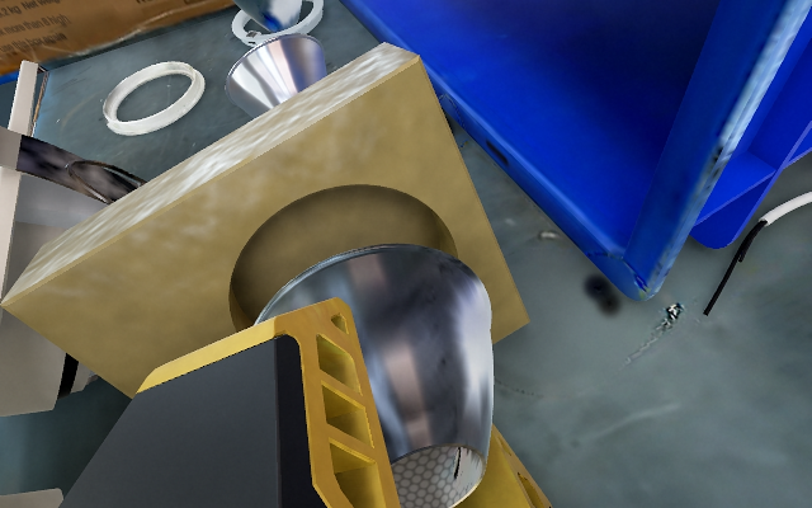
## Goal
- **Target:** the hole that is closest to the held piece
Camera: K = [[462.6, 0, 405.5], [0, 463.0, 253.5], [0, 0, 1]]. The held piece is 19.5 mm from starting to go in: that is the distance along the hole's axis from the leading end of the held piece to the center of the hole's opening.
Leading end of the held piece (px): (376, 348)
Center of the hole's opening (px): (352, 293)
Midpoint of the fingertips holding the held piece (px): (404, 367)
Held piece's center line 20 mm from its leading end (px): (393, 400)
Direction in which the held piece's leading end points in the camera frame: [-0.29, -0.54, 0.79]
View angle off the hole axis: 36°
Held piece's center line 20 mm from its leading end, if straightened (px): (395, 396)
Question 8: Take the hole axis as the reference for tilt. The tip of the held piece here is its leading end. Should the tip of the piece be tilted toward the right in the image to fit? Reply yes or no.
no
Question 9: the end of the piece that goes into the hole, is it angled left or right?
right
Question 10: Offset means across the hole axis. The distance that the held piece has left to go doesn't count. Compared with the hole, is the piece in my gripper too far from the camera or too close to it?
It's too far from the camera.
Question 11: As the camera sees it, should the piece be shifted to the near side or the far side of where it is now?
the near side
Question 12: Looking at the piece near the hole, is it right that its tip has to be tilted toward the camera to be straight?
No
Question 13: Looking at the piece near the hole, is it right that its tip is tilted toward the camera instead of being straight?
Yes
